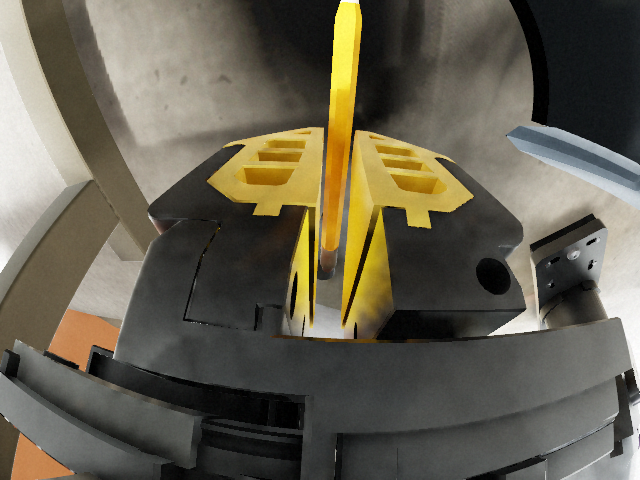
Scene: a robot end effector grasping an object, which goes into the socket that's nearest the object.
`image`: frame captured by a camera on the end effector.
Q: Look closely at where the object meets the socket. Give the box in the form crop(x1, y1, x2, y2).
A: crop(270, 220, 370, 320)
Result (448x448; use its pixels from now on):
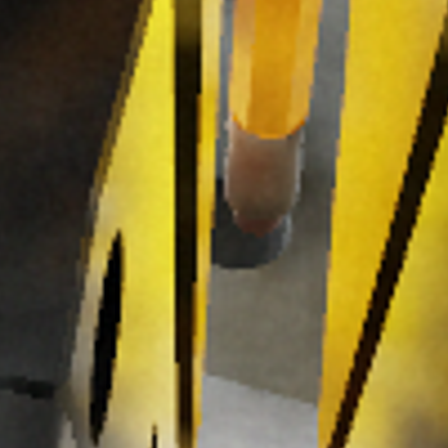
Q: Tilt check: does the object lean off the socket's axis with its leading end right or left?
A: right
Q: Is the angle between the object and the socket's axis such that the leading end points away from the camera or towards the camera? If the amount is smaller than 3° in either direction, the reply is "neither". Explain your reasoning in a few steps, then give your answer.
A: If it were straight, the object would be seen about 38° from end-on
It's seen about 42° from end-on
Its tail end leans 42 - 38 = 4° away from the camera, so its leading end points towards the camera
So: towards
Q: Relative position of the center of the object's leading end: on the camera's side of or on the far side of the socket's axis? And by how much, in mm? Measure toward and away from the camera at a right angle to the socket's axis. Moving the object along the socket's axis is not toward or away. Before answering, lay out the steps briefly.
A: Leading end at [258, 217], socket at [234, 221]
Gap along the axis ≈ 0.2 mm
Pushed straight in, it lands at [257, 219]
Its miss has a component of 6.6 px away from the camera
Scale that way ≈ 7.35 px/mm
Offset = 6.6 / 7.35 = 0.9 mm
So: far side, 0.9 mm
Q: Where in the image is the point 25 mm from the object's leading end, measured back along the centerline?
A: [274, 40]
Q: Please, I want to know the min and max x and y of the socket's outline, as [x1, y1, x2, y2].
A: [176, 176, 291, 269]
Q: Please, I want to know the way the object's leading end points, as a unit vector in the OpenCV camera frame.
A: [-0.04, 0.74, 0.68]
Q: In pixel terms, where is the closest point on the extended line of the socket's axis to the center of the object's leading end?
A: [234, 220]
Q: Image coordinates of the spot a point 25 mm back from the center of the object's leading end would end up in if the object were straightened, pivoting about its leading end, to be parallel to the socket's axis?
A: [288, 55]
